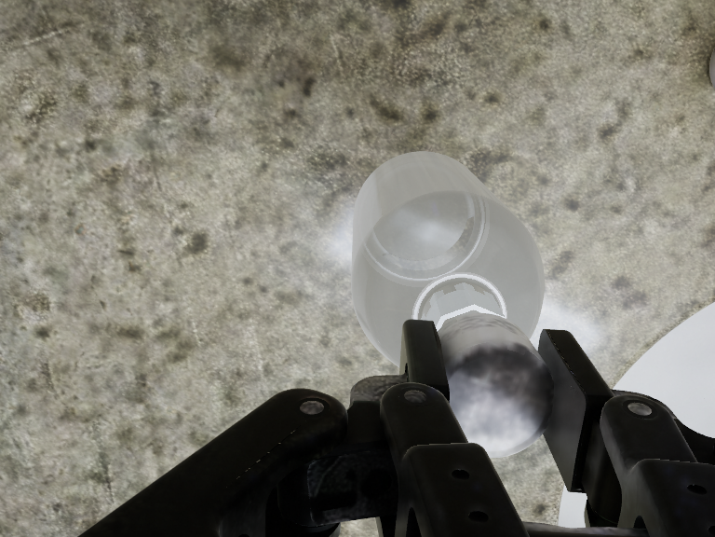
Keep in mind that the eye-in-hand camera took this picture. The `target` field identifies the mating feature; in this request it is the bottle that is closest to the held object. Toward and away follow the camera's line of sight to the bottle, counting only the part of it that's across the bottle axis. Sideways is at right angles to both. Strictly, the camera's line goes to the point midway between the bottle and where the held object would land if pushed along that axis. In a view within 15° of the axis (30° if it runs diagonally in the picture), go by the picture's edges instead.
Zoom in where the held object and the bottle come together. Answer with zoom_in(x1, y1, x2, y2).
zoom_in(400, 260, 590, 450)
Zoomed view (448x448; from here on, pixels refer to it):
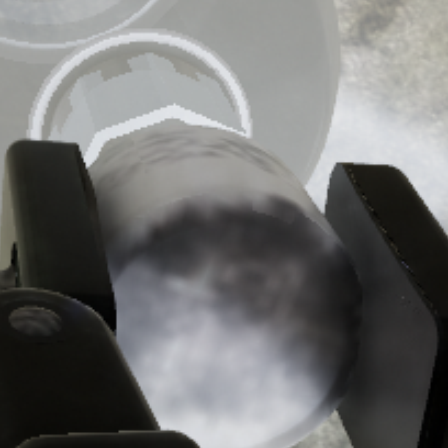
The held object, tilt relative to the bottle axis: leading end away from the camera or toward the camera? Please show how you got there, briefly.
If it were straight, the held object would be seen about 26° from end-on
It's seen about 23° from end-on
Its rear end leans 26 - 23 = 3° toward the camera, so its leading end points away from the camera
So: Away
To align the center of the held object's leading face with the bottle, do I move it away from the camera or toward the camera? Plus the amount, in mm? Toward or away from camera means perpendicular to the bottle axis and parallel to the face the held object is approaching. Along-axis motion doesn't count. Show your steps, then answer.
Leading end at (185, 252), bottle at (166, 204)
Gap along the axis ≈ 7.4 mm
Pushed straight on, it lands at (174, 225)
Its miss has a component of 23.0 px away from the camera
Scale that way ≈ 8.33 px/mm
Offset = 23.0 / 8.33 = 2.8 mm
So: Toward, 2.8 mm
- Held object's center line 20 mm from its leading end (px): (217, 329)
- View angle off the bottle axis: 24 degrees
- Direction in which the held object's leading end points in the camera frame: [0.01, -0.22, 0.97]
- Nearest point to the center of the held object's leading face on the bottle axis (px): (176, 230)
